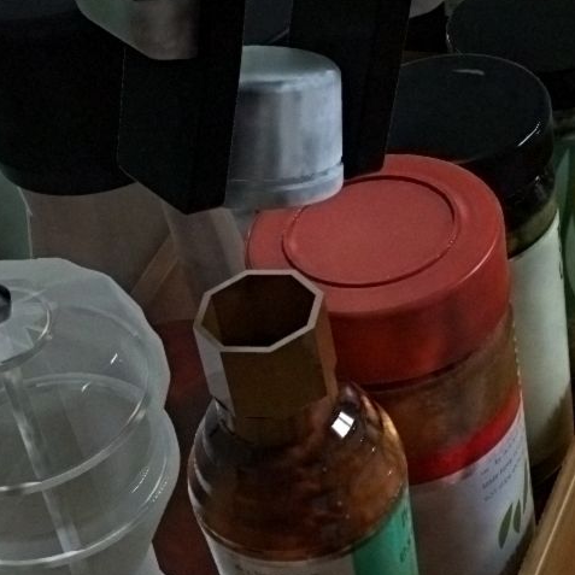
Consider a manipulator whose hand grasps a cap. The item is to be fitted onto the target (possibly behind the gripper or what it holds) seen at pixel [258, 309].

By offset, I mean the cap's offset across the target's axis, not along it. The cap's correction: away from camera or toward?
Away from the camera.
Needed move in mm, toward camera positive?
-3.6 mm
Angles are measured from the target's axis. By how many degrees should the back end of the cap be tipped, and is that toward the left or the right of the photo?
13°, toward the left.
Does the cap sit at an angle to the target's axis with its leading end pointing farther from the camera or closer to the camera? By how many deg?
17° closer
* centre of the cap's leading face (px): [254, 182]
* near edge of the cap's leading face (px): [267, 210]
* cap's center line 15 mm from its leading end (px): [256, 94]
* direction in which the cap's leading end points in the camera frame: [0.01, 0.90, 0.44]
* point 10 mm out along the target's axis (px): [248, 267]
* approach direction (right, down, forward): [0.22, 0.70, 0.68]
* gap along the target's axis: 30.0 mm
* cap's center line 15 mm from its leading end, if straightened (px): [238, 108]
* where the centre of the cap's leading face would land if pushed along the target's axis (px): [283, 317]
